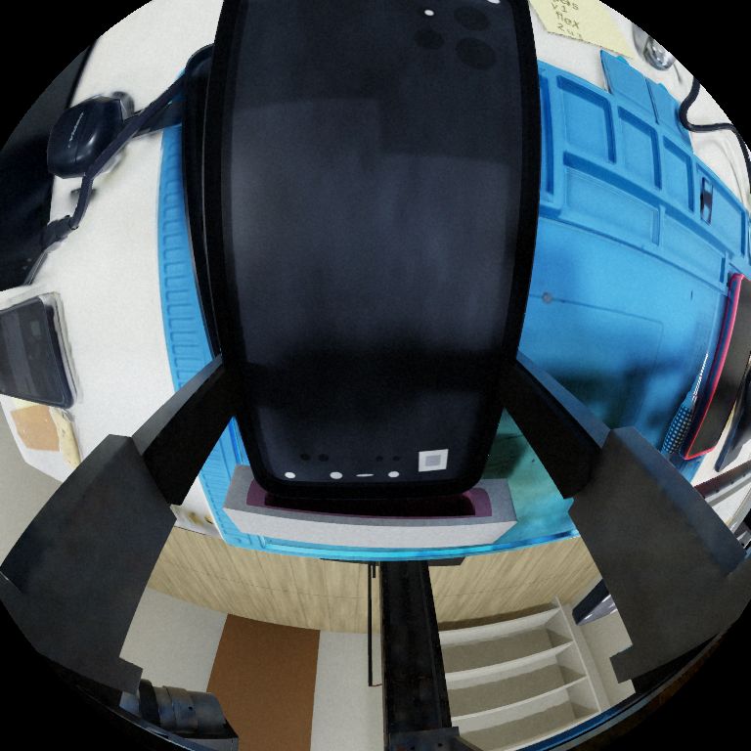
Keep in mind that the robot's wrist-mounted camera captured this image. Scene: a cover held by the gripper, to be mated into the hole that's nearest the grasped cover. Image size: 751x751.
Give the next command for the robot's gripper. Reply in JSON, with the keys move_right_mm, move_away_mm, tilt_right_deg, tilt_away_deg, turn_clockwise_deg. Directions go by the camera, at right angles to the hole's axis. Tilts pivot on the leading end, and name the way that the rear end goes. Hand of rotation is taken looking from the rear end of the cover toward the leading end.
{"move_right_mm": 1.9, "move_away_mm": 0.1, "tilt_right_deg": 5, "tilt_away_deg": -12, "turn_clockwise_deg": 2}
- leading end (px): [368, 492]
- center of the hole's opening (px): [372, 502]
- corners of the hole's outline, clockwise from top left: [269, 479], [471, 490], [476, 515], [262, 505]
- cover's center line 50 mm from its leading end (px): [369, 360]
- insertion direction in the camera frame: [-0.09, 0.76, 0.65]
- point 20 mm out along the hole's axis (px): [377, 475]
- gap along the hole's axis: 7.3 mm
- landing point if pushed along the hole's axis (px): [367, 501]
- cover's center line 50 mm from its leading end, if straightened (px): [384, 387]
